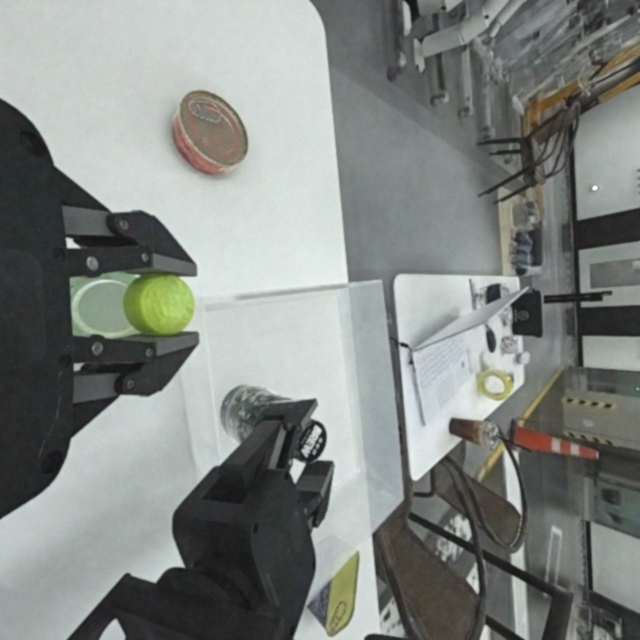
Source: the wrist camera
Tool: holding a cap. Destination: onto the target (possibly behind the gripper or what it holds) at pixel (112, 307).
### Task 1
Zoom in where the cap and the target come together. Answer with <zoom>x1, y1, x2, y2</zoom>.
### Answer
<zoom>30, 150, 260, 380</zoom>
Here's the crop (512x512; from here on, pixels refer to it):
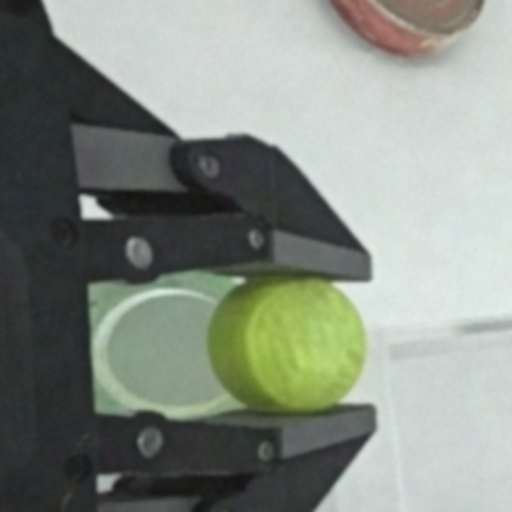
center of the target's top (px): [182, 350]
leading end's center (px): [278, 344]
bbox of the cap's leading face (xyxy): [205, 275, 339, 413]
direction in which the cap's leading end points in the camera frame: [-0.89, -0.01, 0.45]
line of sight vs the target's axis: 7.3°
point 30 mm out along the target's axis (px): [204, 341]
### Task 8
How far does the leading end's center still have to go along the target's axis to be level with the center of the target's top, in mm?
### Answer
Can't tell exactly from nearly end-on: probably 8 to 27 mm. A look from the side would help.
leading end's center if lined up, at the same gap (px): [195, 345]
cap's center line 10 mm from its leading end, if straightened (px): [290, 341]
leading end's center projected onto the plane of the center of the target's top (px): [260, 349]
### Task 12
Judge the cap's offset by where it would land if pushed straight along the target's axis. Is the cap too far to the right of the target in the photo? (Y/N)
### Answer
Y
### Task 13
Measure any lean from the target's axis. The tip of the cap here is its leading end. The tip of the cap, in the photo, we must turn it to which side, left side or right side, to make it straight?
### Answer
right
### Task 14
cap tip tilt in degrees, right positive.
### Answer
-20.6
